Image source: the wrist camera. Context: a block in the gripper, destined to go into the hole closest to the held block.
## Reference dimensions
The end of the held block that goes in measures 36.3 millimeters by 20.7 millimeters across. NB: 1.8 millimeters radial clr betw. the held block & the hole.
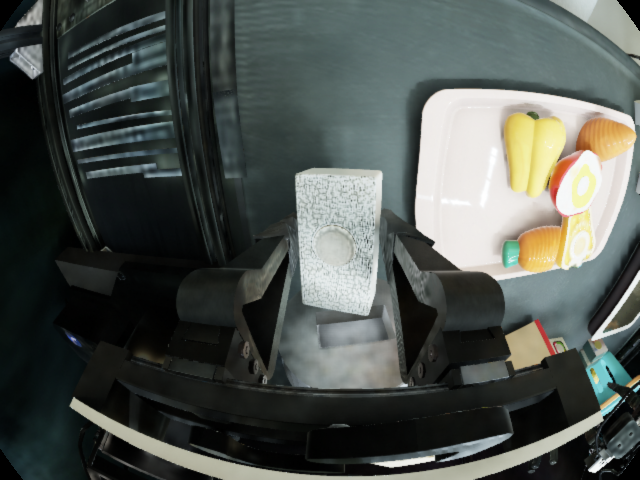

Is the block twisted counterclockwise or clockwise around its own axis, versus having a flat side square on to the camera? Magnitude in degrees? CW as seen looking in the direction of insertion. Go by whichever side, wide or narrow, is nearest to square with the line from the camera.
Clockwise, 15°
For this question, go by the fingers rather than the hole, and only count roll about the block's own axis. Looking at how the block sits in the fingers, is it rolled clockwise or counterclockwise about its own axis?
Clockwise
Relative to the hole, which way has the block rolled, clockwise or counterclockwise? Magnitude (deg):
Clockwise, 25°
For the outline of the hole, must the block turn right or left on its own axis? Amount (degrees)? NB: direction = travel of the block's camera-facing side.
Right, 25°
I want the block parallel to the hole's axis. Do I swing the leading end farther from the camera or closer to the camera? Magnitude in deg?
Farther, 11°
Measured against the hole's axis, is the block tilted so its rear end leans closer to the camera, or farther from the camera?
Farther
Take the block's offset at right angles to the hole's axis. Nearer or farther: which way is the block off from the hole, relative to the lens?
Farther
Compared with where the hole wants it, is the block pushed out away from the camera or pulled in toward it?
Pushed out
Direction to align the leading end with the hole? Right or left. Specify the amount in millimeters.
Right, 9 mm
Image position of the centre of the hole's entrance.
(354, 325)
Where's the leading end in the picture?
(339, 299)
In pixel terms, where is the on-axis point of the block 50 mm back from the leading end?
(340, 211)
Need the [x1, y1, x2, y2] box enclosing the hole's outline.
[315, 304, 396, 348]
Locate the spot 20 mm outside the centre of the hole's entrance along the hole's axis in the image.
(356, 300)
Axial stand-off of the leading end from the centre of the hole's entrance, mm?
6 mm
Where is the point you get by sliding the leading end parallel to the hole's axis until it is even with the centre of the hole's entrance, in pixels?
(339, 307)
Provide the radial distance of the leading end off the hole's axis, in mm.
15 mm
